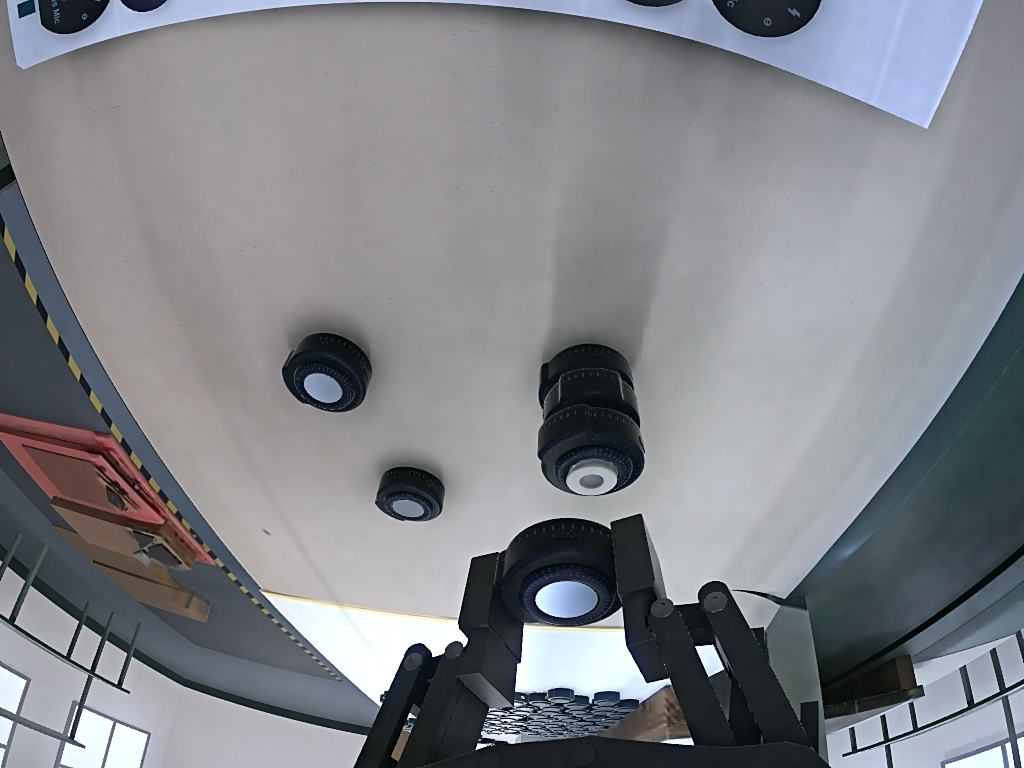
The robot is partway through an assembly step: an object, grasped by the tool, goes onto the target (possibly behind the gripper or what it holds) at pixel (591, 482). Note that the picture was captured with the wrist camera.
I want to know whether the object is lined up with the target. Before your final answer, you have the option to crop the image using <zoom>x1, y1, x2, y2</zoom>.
<zoom>430, 340, 720, 630</zoom>
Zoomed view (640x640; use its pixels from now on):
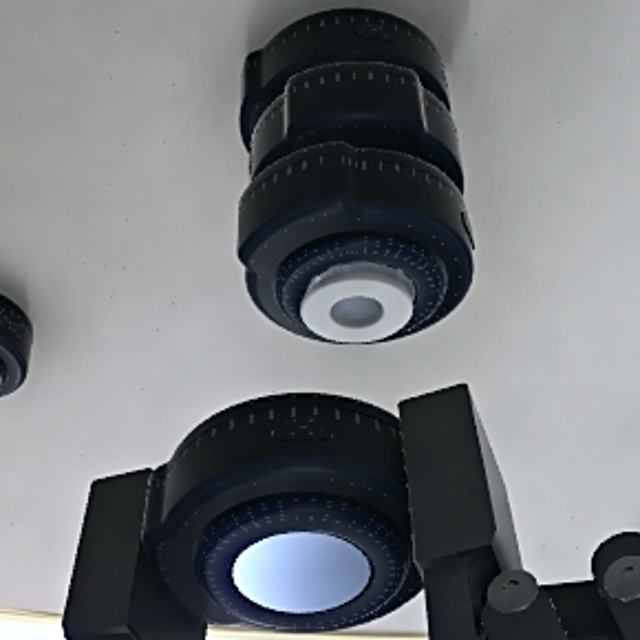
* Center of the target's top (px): (356, 313)
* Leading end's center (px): (293, 487)
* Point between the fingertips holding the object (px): (298, 506)
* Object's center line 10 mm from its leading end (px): (293, 559)
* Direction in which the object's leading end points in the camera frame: [0.08, -0.49, 0.87]
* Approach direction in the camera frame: [0.07, -0.69, 0.72]
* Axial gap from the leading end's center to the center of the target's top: 27 mm
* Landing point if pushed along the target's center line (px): (295, 287)
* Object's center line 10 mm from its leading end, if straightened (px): (292, 572)
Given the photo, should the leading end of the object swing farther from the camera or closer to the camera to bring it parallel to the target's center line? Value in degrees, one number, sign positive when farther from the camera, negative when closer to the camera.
-14.6
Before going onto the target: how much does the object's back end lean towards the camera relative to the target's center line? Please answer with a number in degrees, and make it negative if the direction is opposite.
14.6
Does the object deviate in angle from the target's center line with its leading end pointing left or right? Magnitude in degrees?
Left, 0.8°
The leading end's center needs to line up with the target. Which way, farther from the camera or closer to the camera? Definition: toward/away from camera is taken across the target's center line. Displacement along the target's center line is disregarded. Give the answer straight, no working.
Farther
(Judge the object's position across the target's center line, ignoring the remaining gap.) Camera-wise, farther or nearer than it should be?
Nearer
